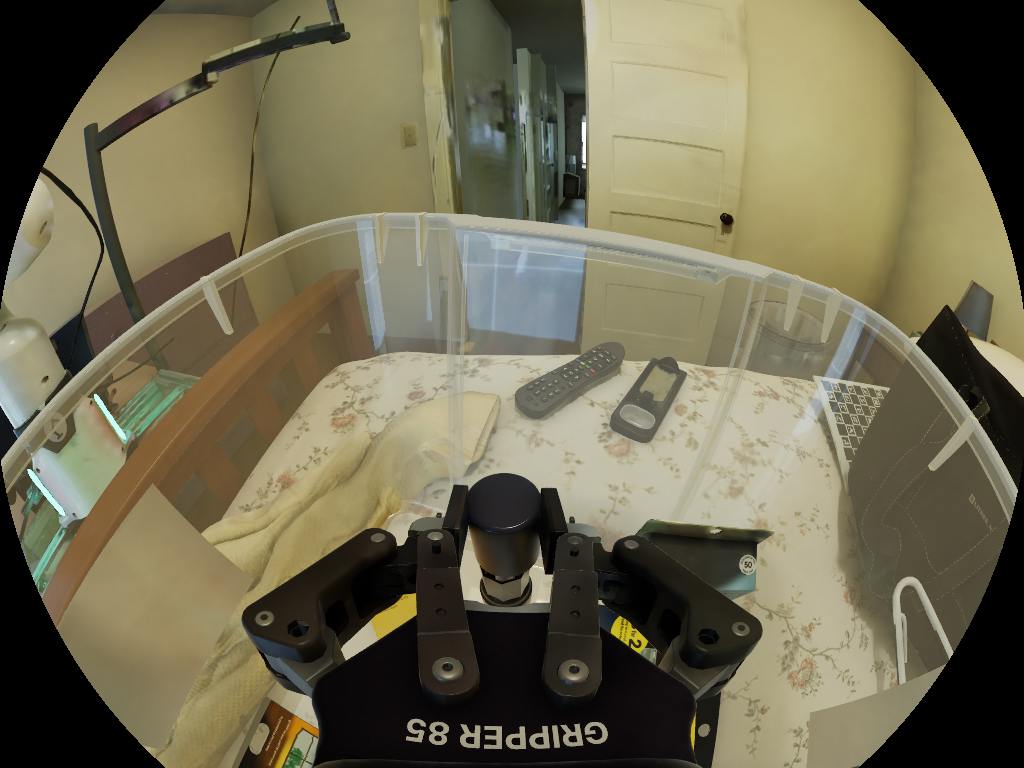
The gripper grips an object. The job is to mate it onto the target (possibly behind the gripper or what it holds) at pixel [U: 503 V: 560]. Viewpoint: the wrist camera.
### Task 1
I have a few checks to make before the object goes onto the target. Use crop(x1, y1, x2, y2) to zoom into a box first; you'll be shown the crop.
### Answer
crop(440, 470, 600, 630)
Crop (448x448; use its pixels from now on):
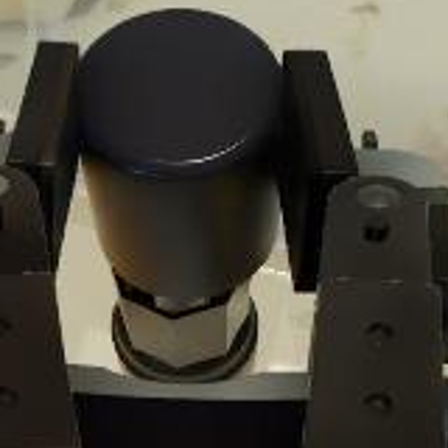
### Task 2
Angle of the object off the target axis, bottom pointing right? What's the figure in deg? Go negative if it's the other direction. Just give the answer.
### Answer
0
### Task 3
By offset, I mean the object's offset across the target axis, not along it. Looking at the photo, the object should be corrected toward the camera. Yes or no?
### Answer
Yes
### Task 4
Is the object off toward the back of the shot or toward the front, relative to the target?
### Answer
Toward the back
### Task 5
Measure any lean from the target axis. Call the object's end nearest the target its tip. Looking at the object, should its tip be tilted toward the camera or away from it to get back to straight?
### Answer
away
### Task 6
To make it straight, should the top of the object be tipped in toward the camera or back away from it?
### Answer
It should be tipped 4 degrees in toward the camera.
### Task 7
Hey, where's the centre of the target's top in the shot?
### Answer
(178, 254)
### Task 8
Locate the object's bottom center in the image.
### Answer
(187, 219)
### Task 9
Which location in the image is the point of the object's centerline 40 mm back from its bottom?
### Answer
(177, 97)
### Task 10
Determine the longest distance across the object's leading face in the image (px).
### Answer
184 px
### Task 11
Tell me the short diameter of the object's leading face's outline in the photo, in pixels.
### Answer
154 px
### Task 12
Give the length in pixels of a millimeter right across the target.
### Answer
5.1
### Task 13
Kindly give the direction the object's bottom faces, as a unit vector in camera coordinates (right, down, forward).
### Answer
[0.03, 0.82, 0.56]
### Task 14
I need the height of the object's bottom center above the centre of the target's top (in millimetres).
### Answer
13 mm
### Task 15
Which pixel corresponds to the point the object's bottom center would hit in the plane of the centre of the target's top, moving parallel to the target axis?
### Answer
(189, 245)
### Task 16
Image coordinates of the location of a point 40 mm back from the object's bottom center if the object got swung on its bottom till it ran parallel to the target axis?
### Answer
(180, 110)
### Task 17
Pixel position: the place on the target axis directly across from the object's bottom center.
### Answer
(176, 228)
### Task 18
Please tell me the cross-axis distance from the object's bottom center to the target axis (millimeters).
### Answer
3 mm
